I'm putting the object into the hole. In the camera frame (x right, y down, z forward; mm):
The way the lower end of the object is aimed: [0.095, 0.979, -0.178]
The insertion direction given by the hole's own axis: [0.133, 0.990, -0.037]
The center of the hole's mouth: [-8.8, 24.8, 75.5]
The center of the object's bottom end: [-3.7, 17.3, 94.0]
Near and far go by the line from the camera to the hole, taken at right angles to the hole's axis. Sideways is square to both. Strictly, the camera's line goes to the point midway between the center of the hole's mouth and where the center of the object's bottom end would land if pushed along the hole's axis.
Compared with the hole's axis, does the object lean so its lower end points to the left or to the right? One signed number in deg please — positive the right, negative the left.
-3
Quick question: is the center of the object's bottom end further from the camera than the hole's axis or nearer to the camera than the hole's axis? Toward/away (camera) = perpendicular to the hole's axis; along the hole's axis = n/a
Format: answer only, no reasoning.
further
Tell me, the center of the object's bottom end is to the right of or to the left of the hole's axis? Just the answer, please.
right
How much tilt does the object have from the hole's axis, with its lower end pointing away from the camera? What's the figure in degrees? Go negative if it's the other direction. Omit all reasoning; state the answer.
-8
